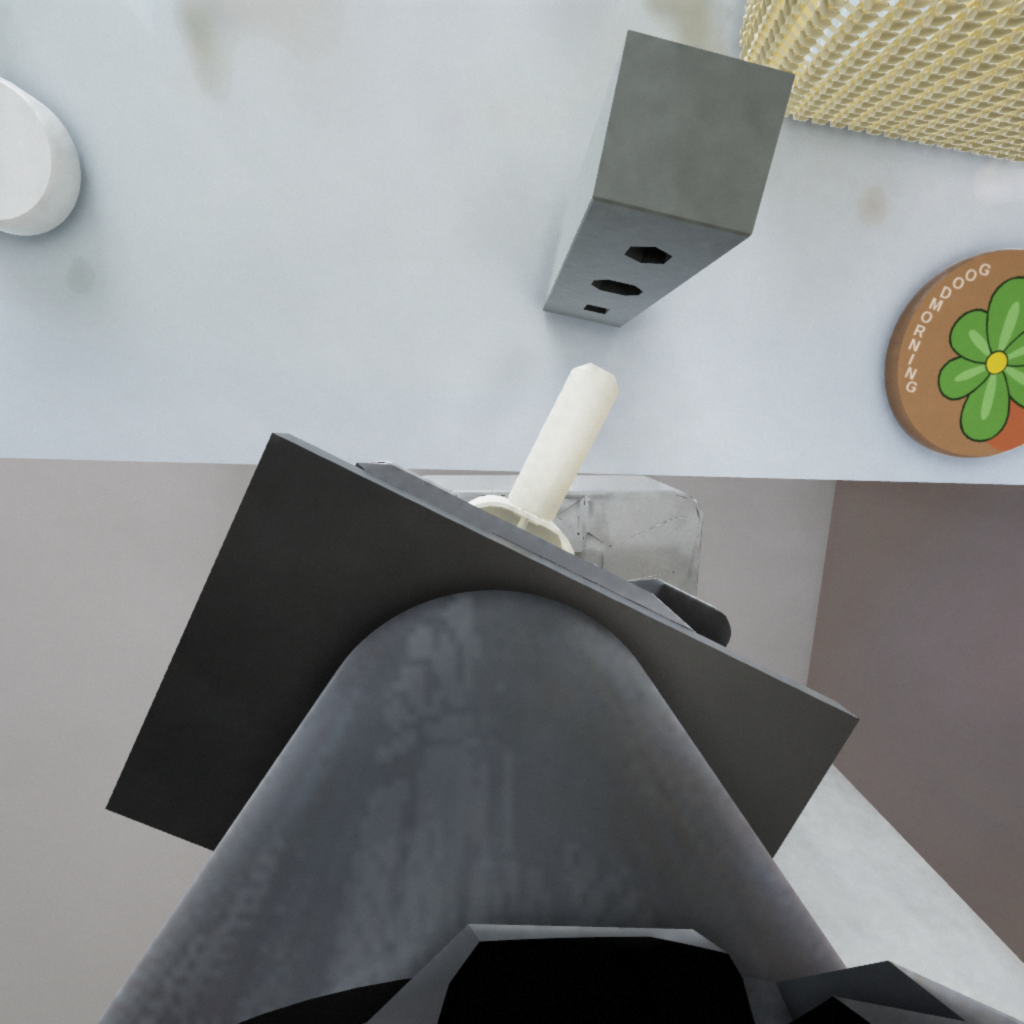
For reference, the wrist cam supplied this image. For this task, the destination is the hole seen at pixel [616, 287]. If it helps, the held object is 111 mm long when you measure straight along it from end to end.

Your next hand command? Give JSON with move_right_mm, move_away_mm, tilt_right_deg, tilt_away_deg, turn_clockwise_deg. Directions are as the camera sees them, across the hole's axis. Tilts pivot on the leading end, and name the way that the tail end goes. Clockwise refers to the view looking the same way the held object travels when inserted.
{"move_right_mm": -0.9, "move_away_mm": 16.7, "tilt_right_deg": 14, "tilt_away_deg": 6, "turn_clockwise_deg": 0}

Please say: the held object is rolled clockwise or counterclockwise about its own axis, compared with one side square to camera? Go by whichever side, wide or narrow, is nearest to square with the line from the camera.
clockwise
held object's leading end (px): [600, 370]
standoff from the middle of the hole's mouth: 31 mm
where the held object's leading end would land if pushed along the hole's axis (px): [622, 273]
